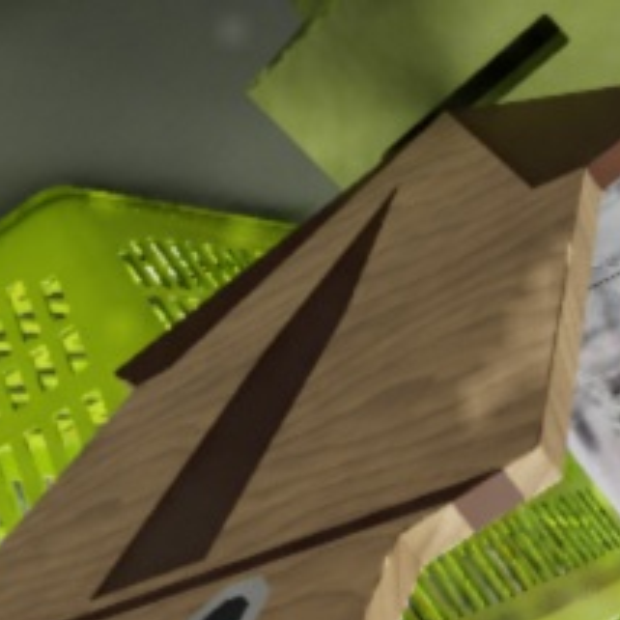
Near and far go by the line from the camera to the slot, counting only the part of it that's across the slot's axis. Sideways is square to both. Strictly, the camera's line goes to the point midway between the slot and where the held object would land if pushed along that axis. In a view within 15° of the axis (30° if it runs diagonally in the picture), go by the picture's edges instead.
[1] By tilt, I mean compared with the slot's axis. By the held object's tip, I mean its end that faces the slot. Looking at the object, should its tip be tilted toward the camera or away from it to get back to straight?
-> away

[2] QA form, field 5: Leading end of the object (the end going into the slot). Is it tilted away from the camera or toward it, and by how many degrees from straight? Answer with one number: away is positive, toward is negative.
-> -2°

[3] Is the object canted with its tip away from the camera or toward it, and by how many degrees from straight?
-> Tip toward the camera, 2°

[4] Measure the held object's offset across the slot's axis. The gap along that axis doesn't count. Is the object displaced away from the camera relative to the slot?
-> Yes

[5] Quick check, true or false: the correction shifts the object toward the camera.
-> True

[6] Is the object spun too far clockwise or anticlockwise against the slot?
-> clockwise
